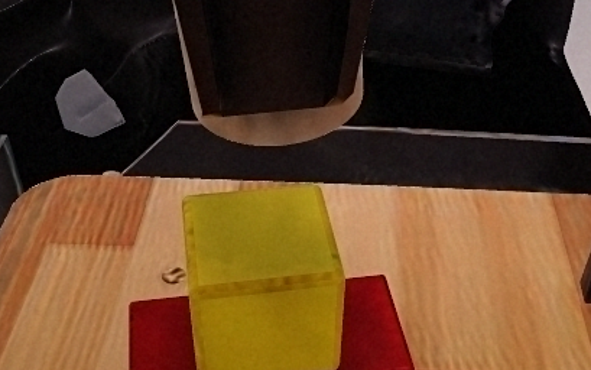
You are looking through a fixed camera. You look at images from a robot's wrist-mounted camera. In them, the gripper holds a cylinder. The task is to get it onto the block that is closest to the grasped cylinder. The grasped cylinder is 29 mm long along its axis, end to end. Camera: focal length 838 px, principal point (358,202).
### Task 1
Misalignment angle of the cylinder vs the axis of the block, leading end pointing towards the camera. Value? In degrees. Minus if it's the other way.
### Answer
0

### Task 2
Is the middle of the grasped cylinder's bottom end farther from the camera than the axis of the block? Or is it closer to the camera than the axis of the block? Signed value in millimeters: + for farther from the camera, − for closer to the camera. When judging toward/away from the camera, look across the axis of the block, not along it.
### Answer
-1.8

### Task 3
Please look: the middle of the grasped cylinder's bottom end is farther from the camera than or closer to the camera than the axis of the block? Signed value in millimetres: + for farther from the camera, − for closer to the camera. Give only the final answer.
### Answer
-1.8

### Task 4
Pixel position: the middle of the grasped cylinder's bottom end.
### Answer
(278,97)

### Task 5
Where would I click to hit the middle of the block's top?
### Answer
(259,230)

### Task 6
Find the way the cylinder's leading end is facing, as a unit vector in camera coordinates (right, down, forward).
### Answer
[0.03, 0.76, 0.65]

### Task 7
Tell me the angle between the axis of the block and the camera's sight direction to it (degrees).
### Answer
48°

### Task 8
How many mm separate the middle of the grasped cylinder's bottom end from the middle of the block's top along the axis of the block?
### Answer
32.2 mm

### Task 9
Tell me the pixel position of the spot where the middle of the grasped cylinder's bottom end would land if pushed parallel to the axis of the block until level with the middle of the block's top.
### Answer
(281,236)
